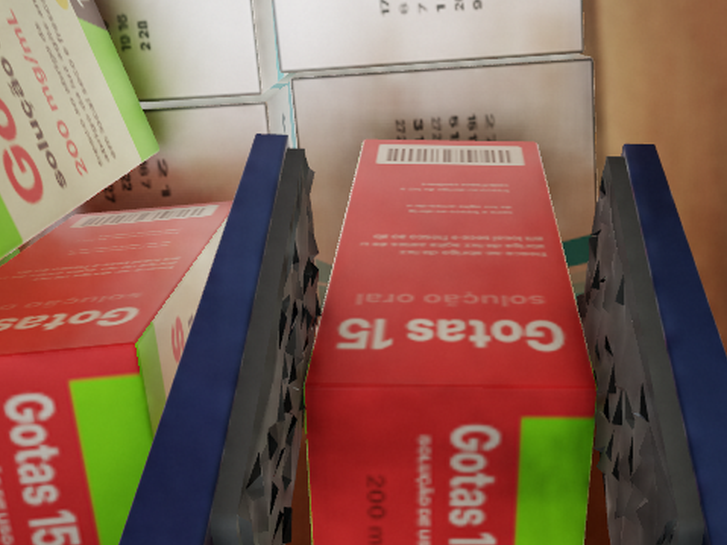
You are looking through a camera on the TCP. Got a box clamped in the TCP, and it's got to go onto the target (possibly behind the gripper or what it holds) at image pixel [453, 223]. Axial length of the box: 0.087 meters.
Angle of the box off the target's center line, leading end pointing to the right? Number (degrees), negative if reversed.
+3

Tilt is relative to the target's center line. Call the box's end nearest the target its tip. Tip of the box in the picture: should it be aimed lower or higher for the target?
lower

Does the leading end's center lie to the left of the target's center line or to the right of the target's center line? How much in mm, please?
1.5 mm left

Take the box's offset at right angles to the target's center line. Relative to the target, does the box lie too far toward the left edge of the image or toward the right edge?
It lies too far toward the left edge.

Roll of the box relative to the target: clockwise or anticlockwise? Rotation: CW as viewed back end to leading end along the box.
clockwise

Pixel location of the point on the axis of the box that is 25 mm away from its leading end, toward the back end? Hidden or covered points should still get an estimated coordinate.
(449,291)

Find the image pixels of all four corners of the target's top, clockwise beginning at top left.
(288,76), (594,56), (602,357), (320,381)

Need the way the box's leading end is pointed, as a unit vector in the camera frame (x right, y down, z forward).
[-0.02, -0.43, 0.90]

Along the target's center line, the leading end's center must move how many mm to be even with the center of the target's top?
Can't tell exactly from nearly end-on: roughly 0 to 21 mm. A look from the side would settle it.

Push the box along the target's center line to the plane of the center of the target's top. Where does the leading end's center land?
(445,221)

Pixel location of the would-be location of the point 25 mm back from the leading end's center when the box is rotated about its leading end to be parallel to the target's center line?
(457,266)
